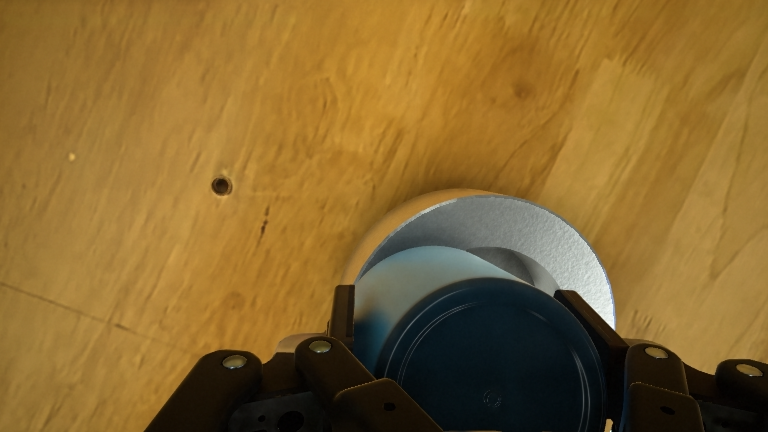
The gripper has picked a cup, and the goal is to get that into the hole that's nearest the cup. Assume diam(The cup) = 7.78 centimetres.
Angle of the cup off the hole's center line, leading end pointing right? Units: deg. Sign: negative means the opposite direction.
5
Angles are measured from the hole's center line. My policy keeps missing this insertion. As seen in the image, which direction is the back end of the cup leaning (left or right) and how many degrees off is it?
Left, 5 degrees
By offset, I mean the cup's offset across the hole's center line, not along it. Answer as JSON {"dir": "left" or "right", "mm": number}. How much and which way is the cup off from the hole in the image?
{"dir": "left", "mm": 26}
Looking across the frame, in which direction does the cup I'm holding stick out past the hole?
To the left.
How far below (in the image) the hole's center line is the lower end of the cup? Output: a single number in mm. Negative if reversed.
-4
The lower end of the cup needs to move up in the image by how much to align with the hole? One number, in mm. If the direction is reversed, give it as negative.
-4
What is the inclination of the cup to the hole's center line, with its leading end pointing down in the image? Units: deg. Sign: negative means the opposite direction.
13
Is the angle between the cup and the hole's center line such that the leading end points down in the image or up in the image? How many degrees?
Down, 13 degrees
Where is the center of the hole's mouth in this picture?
(483, 337)
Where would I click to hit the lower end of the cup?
(434, 344)
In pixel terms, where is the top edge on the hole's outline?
(486, 246)
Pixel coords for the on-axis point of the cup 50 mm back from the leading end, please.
(461, 370)
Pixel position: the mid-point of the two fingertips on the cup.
(450, 305)
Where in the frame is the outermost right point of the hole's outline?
(570, 332)
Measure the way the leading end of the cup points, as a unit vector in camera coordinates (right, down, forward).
[-0.06, 0.11, 0.99]
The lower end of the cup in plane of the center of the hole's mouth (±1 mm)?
No
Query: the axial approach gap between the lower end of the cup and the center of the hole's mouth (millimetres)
16 mm
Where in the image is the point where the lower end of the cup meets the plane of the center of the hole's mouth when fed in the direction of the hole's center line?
(425, 331)
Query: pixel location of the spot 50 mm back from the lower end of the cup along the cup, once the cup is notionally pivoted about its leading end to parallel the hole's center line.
(475, 408)
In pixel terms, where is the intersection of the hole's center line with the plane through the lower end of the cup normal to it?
(497, 351)
